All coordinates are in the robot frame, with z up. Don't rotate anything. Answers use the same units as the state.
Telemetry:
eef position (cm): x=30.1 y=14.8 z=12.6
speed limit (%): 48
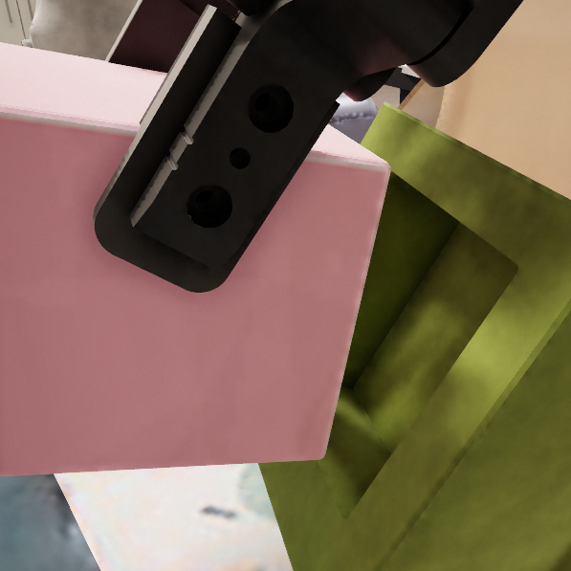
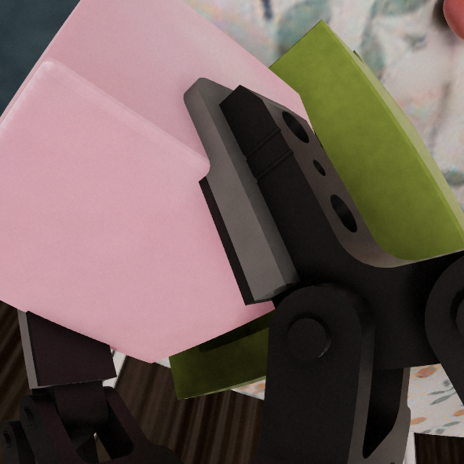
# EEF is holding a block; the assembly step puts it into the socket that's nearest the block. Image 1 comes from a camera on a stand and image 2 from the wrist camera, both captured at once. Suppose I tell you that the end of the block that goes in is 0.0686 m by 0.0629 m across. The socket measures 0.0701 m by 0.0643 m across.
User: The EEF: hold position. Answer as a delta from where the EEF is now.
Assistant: x=0.0 y=0.0 z=0.0
